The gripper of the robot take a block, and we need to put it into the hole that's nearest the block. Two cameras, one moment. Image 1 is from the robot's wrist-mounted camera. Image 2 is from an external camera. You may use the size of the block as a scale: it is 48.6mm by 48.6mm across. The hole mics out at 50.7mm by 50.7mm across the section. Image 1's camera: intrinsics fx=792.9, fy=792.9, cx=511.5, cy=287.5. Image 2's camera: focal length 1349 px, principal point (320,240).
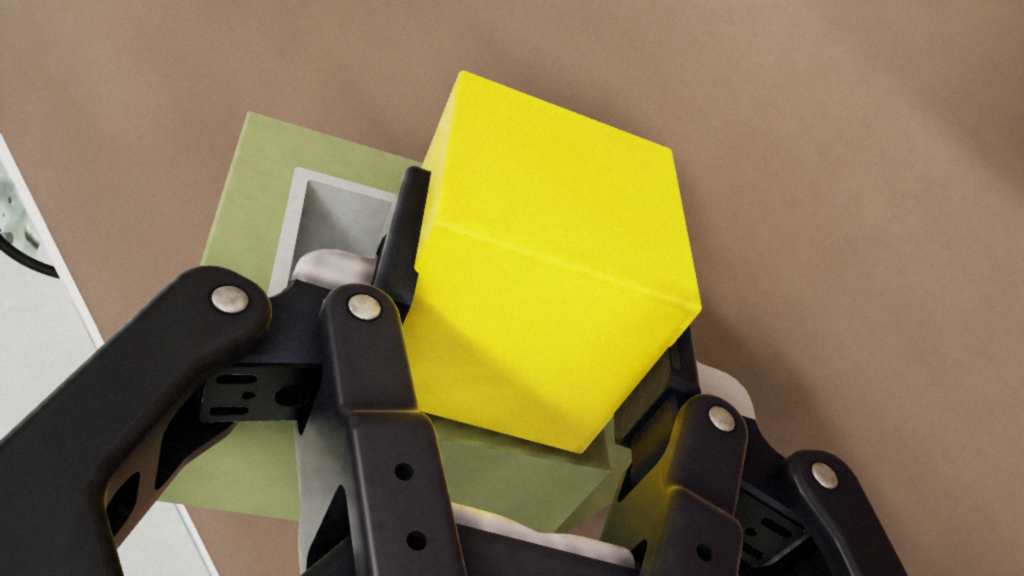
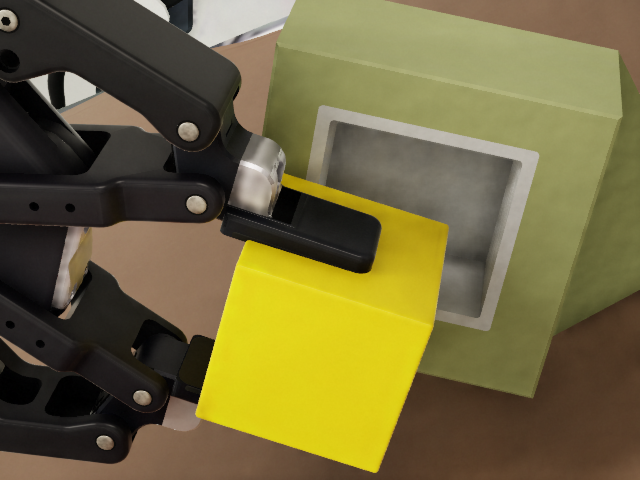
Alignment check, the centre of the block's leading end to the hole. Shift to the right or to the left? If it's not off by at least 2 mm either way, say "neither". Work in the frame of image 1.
left

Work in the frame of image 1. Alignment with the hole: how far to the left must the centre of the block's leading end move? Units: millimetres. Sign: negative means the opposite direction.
23

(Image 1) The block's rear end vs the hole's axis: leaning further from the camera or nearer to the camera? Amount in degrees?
nearer, 1°

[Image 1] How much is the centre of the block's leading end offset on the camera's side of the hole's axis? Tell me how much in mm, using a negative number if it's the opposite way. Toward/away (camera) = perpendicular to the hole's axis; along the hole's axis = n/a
8

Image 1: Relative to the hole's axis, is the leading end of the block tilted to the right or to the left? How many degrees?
right, 1°

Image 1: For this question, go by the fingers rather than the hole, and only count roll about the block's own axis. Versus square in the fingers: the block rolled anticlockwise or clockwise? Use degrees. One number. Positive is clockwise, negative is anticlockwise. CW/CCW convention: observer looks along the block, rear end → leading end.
-1

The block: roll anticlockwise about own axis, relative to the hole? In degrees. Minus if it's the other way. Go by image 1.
-6

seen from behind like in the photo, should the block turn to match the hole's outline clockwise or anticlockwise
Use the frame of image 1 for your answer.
anticlockwise
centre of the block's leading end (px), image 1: (481,339)
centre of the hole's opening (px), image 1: (403,276)
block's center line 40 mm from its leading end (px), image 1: (554,212)
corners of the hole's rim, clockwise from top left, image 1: (308,178), (498,231), (508,385), (277,335)
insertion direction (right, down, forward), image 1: [-0.39, 0.65, 0.65]
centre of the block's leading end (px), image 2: (338,269)
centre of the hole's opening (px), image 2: (407,222)
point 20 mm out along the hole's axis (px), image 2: (399,262)
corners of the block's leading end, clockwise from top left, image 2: (275,168), (450,223), (398,363), (234,312)
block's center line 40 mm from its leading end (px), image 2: (315,353)
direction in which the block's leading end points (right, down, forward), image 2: [0.16, -0.50, 0.85]
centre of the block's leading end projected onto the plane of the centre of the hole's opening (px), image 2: (339,266)
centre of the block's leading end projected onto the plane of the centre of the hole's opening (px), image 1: (478,344)

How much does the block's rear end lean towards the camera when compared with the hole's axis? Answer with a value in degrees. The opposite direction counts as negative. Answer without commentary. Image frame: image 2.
1

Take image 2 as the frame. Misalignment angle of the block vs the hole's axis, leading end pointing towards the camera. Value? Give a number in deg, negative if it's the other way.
-1
